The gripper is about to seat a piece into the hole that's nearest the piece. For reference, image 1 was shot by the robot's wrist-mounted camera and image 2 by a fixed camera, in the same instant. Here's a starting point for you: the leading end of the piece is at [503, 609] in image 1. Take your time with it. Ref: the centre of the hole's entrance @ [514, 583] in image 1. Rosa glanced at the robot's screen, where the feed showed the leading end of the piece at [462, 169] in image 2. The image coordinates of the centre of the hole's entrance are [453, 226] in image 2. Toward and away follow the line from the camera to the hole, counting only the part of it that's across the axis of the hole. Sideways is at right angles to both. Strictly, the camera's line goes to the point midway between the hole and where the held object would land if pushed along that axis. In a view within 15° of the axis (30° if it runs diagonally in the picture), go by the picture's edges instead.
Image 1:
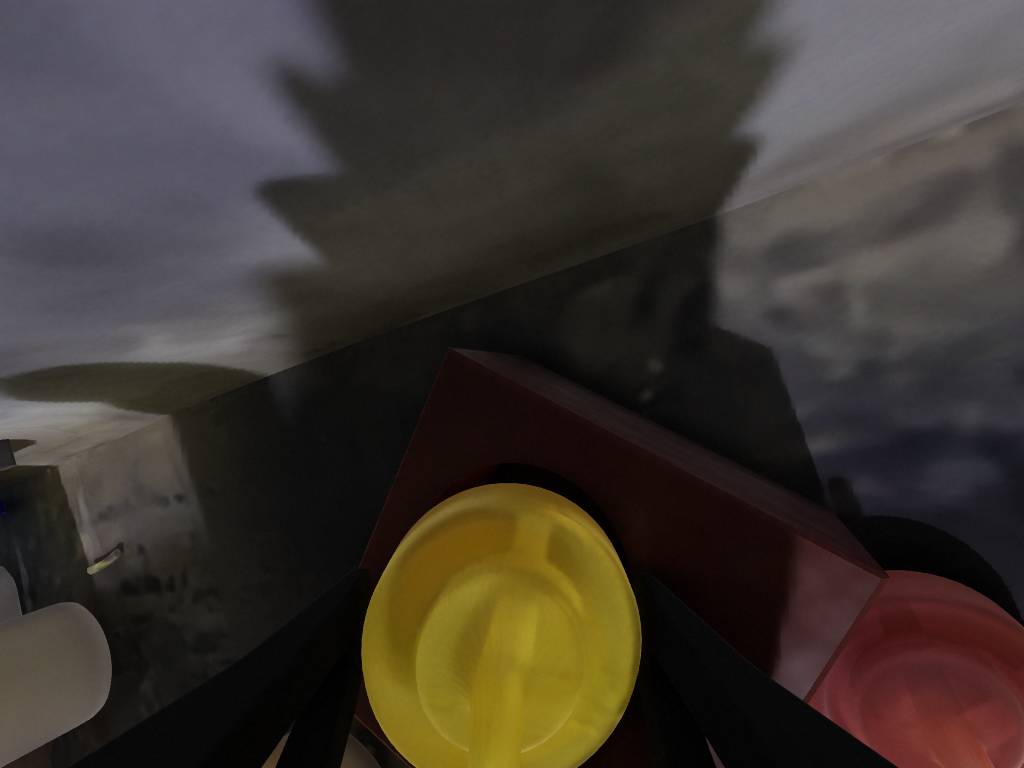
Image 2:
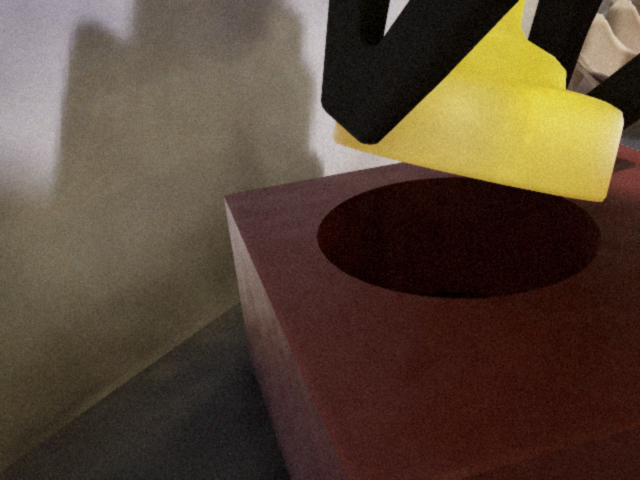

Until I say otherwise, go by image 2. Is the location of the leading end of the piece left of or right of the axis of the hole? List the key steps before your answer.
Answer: Leading end at [462, 169], hole at [453, 226]
Gap along the axis ≈ 12.0 mm
Pushed straight in, it lands at [462, 223]
Its miss has a component of 9.6 px right
Scale that way ≈ 4.91 px/mm
Offset = 9.6 / 4.91 = 2.0 mm
Answer: Right
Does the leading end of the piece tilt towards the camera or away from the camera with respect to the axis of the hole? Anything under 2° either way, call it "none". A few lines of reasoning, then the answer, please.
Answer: If it were straight, the piece would be seen about 70° from end-on
It's seen about 88° from end-on
Its back end leans 88 - 70 = 18° away from the camera, so its leading end points towards the camera
Answer: Towards
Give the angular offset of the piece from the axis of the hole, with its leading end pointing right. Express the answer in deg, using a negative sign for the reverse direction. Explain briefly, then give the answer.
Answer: Leading end at [462, 169]
20 mm back along its center line: [486, 69]
If it were straight, that would be at [461, 69]
The difference has a component of 25.8 px right
At about 5.34 px/mm, that's 25.8 / 5.34 = 4.8 mm
Its back end leans asin(4.8 / 20) = 14° that way, so its leading end points left
Answer: -14
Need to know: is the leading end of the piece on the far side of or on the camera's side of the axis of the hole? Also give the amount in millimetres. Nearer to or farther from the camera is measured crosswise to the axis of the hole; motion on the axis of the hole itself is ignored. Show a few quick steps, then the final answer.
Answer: Image 2: leading end at [462, 169], hole at [453, 226]
Image 1: leading end at [503, 609], hole at [514, 583]
Let g be the gap along the axis, d the offset away from image 2's camera, and s the offset to the right in image 2
s ≈ 2.0 mm
In image 2 it looks 11.5 mm out along the axis: 0.91 g + 0.41 d = 11.5
In image 1 it looks 5.4 mm out along the axis: 0.53 g - 0.84 d + 0.14 s = 5.4
Solving: g = 12.0 mm, d = 1.5 mm
Answer: 1.5 mm to the far side
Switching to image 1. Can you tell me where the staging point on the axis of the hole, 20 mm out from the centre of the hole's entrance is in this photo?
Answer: [477, 621]
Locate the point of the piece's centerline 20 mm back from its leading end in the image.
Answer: [500, 664]
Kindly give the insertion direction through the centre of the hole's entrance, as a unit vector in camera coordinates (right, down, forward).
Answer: [0.39, -0.01, 0.92]
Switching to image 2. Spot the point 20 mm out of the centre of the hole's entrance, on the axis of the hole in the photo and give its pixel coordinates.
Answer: [452, 133]
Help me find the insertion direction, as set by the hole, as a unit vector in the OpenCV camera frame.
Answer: [0.09, 0.90, 0.42]
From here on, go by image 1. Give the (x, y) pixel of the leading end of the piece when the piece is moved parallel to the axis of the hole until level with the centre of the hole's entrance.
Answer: [523, 587]
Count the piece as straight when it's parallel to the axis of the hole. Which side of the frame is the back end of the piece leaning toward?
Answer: Right
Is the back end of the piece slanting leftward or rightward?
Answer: It slants rightward.
